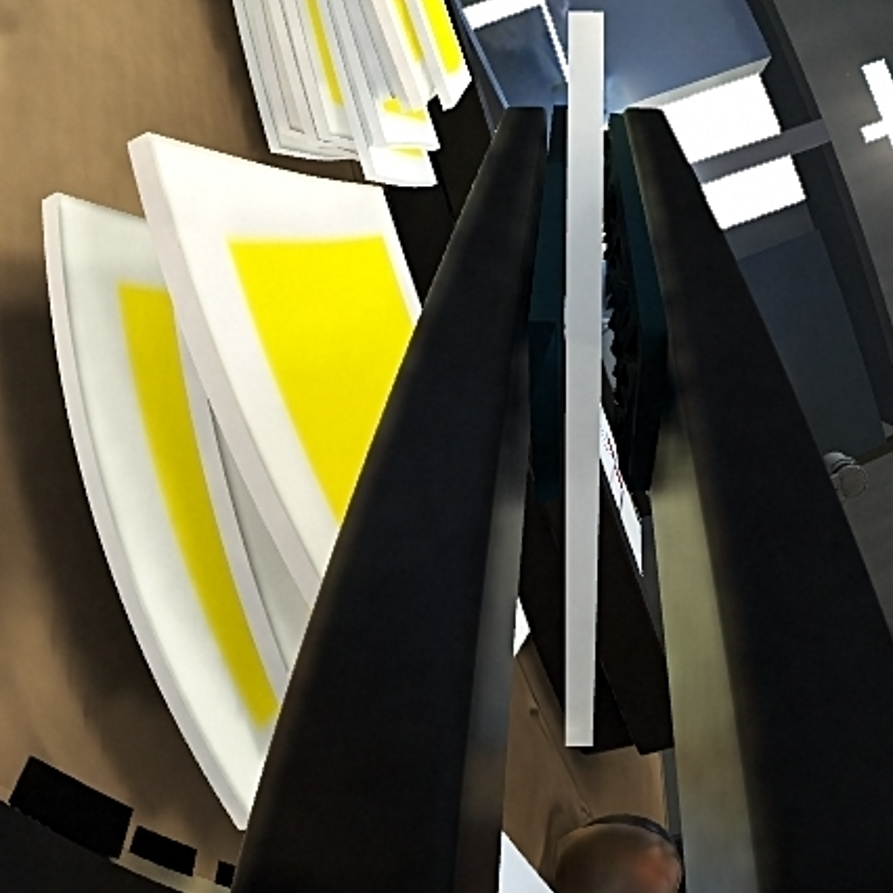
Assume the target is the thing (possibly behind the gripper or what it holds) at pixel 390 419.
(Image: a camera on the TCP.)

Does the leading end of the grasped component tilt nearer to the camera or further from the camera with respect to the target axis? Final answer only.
Nearer

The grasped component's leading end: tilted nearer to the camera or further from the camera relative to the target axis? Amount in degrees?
5° nearer

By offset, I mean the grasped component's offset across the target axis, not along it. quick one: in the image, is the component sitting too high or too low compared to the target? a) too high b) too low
a

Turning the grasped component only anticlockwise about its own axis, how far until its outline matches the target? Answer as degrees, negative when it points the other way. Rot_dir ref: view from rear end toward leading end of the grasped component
-2

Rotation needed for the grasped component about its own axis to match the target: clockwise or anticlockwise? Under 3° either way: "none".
none

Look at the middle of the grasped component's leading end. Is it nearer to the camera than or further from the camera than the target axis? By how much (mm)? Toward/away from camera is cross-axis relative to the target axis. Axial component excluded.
1.0 mm nearer
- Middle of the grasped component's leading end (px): [569, 362]
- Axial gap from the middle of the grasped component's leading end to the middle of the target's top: 38.7 mm
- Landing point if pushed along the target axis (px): [388, 416]
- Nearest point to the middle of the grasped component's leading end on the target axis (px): [570, 365]
